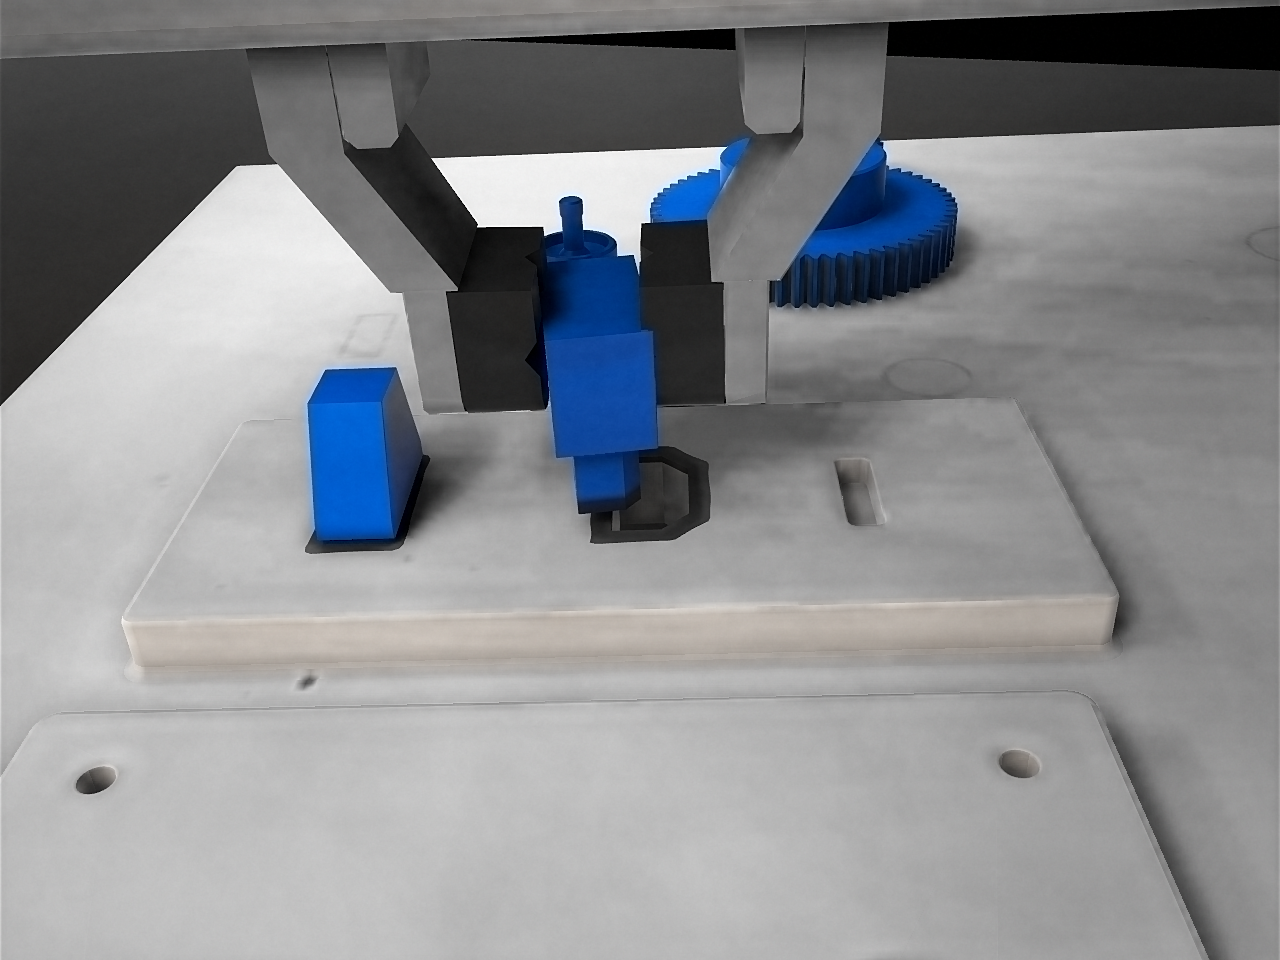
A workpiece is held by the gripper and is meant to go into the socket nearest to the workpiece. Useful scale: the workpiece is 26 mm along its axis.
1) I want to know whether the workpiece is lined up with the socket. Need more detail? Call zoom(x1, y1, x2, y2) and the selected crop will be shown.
zoom(450, 250, 810, 610)
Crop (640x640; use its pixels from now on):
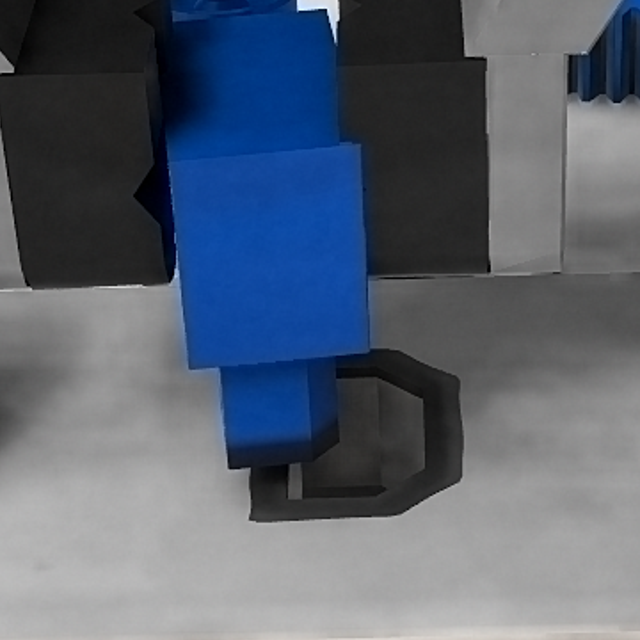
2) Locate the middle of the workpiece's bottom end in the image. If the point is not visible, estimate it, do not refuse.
(275, 399)
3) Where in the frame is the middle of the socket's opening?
(357, 430)
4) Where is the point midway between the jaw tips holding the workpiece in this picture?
(264, 254)
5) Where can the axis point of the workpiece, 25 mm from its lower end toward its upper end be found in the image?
(253, 93)
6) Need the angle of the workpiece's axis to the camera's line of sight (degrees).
56°
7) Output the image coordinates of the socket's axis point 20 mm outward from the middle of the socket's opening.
(345, 186)
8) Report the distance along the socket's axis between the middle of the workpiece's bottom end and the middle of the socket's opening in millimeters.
3.1 mm
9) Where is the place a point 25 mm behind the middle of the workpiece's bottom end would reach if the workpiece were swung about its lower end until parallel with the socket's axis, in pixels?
(253, 83)
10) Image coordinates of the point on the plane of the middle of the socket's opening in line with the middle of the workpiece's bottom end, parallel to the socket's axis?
(277, 435)
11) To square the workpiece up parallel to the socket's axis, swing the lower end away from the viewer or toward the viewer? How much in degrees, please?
Toward, 4°
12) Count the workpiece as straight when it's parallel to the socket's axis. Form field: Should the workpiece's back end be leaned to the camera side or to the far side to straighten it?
The back end should be leaned 4° to the far side.
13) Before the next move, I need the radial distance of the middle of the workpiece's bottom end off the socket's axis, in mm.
5.9 mm
